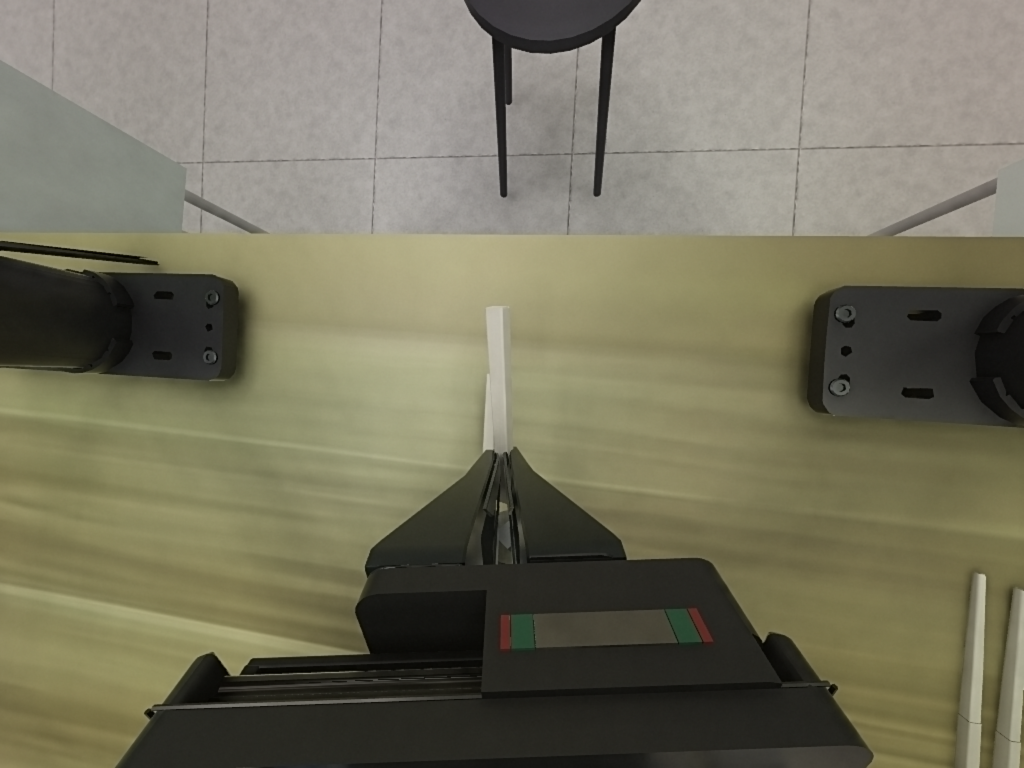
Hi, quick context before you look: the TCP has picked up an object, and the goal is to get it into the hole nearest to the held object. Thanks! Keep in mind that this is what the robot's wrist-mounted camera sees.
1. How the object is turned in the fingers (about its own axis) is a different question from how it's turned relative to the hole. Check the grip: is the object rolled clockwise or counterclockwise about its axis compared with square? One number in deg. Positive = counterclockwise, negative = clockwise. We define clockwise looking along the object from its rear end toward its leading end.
-28

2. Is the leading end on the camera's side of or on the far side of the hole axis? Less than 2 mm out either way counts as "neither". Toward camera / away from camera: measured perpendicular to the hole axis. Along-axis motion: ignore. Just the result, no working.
Far side

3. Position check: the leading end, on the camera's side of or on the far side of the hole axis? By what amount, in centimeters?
Far side, 1.08 cm

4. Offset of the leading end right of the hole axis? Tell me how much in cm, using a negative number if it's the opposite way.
-0.19

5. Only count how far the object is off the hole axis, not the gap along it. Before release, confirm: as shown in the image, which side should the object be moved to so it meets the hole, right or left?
Right

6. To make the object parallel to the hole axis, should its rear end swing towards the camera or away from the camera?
Towards

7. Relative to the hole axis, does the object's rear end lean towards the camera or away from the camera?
Away

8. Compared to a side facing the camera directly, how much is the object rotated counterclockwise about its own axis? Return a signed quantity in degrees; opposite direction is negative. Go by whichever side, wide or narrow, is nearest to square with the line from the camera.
-30

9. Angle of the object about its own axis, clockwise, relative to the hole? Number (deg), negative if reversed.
-19

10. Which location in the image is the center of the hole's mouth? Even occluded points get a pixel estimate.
[511, 534]

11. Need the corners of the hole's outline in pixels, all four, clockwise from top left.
[493, 534], [511, 518], [530, 535], [511, 553]

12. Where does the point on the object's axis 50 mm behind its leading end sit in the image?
[501, 397]

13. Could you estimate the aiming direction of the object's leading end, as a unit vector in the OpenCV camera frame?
[0.03, 0.94, 0.33]

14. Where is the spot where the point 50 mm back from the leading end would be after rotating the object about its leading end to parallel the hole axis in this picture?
[502, 413]

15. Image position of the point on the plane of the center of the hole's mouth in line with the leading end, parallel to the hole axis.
[506, 513]

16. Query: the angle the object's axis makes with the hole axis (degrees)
14 degrees
